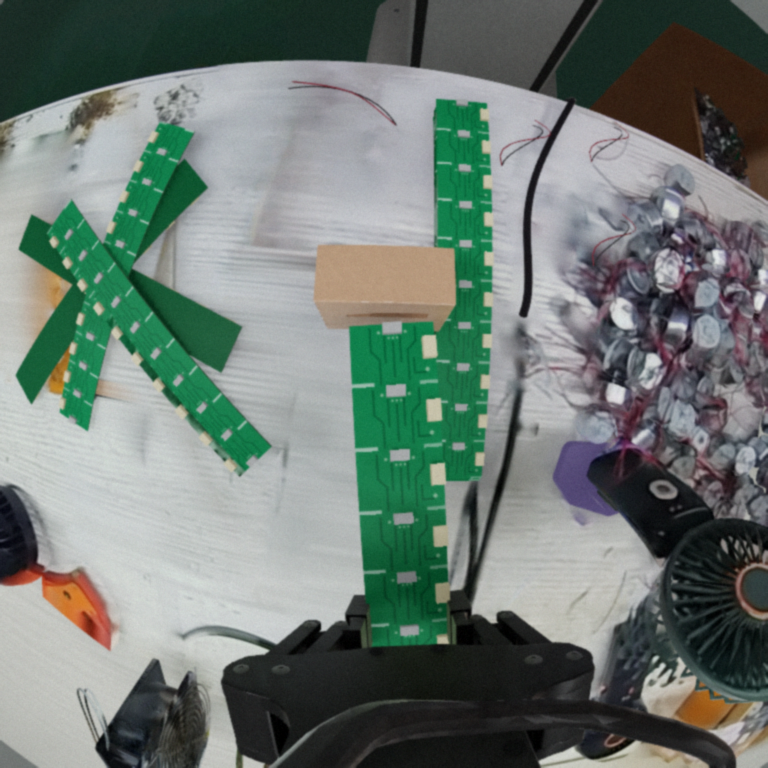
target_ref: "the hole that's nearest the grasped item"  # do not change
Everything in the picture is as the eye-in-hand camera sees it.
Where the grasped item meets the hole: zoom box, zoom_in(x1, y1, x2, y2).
zoom_in(170, 190, 600, 620)
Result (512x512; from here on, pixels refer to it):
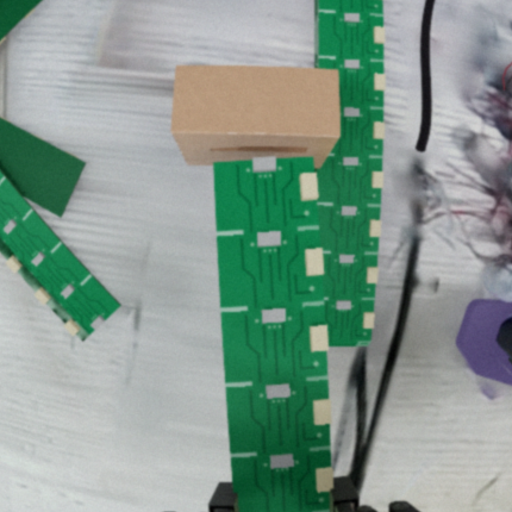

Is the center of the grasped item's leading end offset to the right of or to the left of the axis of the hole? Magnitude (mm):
Right, 1.7 mm

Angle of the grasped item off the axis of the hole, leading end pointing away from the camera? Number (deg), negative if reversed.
0

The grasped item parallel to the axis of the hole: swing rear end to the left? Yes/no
Yes

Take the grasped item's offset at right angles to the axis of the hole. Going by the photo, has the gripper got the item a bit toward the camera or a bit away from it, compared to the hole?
A bit toward the camera, 18.9 mm.

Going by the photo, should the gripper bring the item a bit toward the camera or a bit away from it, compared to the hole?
A bit away from the camera, 18.9 mm.

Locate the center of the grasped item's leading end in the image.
(263, 158)

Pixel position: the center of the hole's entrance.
(258, 148)

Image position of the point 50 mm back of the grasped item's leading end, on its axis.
(274, 325)

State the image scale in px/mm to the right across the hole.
2.9

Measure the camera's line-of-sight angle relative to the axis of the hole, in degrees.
74 degrees

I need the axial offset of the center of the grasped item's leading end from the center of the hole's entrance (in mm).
8.6 mm

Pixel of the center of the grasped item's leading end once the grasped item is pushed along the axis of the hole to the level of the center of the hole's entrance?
(263, 131)

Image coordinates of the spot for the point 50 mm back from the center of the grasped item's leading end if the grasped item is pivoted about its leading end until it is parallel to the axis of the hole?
(260, 325)
